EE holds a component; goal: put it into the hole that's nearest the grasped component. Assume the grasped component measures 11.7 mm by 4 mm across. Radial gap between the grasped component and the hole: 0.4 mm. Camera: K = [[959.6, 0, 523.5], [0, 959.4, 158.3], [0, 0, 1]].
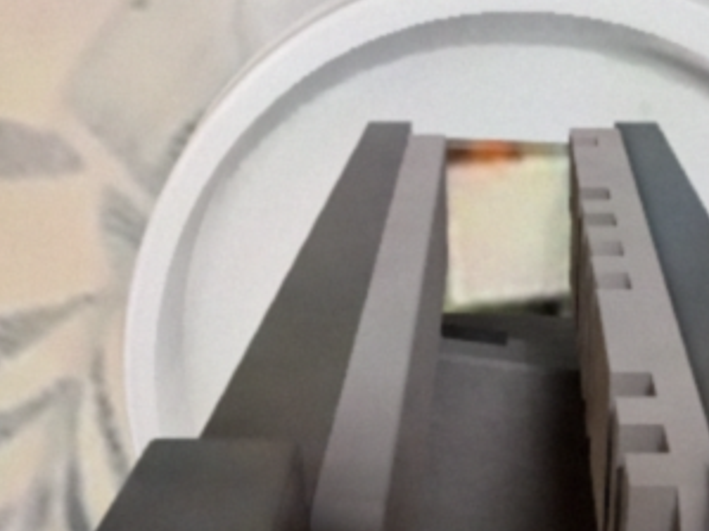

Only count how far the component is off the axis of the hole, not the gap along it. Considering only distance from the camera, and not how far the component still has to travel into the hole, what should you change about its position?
Move it farther from the camera
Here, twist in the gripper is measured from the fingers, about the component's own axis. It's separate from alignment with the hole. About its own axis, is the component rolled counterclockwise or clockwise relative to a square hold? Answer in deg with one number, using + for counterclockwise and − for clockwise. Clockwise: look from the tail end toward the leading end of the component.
0
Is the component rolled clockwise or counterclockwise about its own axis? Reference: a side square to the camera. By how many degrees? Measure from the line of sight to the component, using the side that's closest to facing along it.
1° counterclockwise
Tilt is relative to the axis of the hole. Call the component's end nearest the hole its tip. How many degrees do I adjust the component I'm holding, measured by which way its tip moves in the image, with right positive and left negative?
-5°
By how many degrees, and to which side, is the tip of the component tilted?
5° to the right
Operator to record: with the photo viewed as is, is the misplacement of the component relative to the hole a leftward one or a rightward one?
Rightward
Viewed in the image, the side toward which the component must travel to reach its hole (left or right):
Left
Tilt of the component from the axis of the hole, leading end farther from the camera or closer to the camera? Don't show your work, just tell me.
Farther
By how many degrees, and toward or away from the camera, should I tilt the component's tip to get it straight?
9 degrees, toward the camera.
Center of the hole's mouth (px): (437,329)
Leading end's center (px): (508,305)
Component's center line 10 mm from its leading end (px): (513,194)
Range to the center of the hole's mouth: 8.8 cm
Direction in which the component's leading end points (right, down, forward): [-0.05, 0.97, 0.23]
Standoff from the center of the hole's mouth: 4 mm
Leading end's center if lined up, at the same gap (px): (442,290)
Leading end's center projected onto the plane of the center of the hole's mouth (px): (503,346)
